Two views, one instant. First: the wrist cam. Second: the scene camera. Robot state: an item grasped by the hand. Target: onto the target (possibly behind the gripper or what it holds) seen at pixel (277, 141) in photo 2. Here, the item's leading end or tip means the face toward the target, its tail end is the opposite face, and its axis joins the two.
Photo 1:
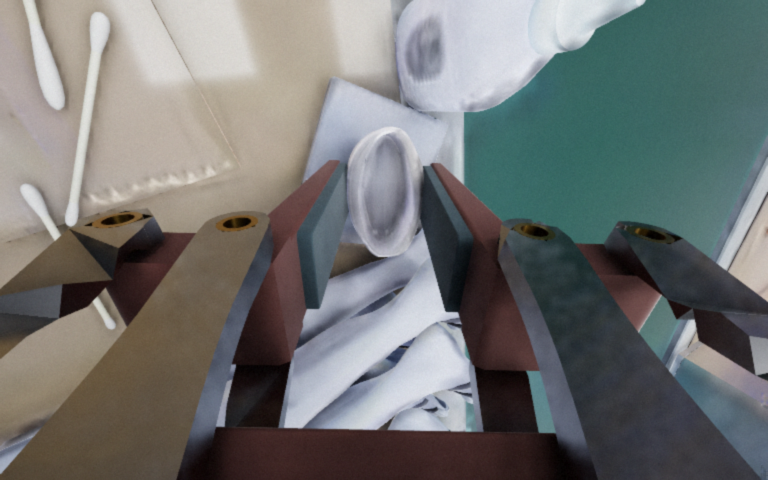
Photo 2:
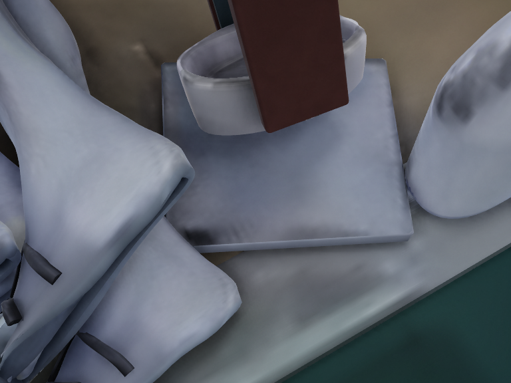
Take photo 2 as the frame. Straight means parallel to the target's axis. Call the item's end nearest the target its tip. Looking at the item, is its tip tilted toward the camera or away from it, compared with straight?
toward
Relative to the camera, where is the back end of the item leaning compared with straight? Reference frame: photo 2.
Away from the camera
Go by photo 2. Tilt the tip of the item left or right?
Left
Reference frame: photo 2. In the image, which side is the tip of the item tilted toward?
Right
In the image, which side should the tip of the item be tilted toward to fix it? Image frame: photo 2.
Left
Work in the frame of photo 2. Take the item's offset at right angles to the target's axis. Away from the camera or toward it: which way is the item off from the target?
away
